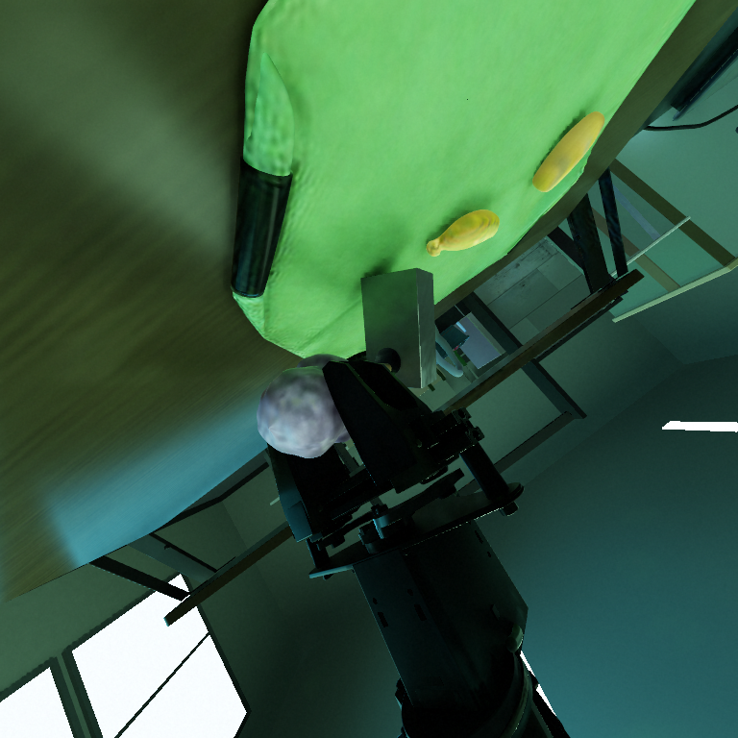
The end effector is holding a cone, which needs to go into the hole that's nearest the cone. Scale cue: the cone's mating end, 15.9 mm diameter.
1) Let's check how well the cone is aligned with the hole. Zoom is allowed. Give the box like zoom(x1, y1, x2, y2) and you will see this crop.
zoom(330, 300, 430, 400)
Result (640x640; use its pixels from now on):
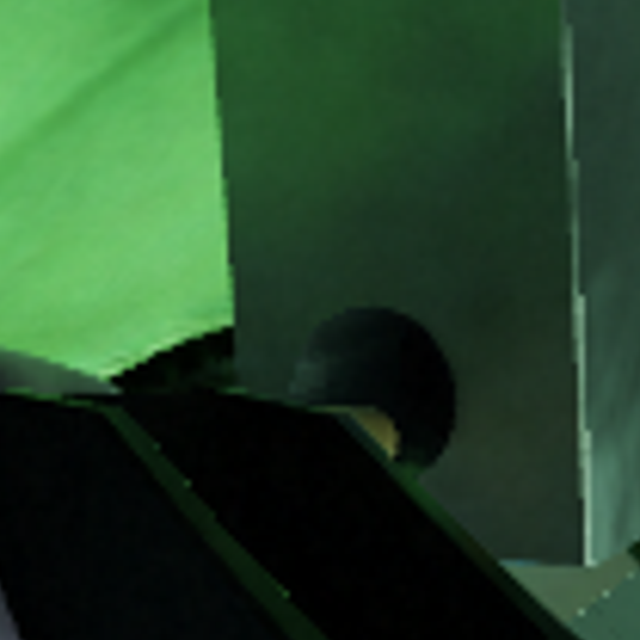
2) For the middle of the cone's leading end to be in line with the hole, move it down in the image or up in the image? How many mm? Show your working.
Leading end at [378, 433], hole at [371, 397]
Gap along the axis ≈ 1.4 mm
Pushed straight in, it lands at [384, 431]
Its miss has a component of 36.1 px down in the image
Scale that way ≈ 10.2 px/mm
Offset = 36.1 / 10.2 = 3.5 mm
Answer: 3.5 mm up
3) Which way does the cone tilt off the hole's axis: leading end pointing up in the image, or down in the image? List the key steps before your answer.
Leading end at [378, 433]
50 mm back along its center line: [76, 583]
If it were straight, that would be at [64, 545]
The difference has a component of 38.9 px down in the image
At about 13.56 px/mm, that's 38.9 / 13.56 = 2.9 mm
Its rear end leans asin(2.9 / 50) = 3° that way, so its leading end points up in the image
Answer: Up
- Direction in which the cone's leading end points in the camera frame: [0.51, -0.23, 0.83]
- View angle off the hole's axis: 29 degrees
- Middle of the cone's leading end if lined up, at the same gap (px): [364, 399]
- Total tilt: 3 degrees
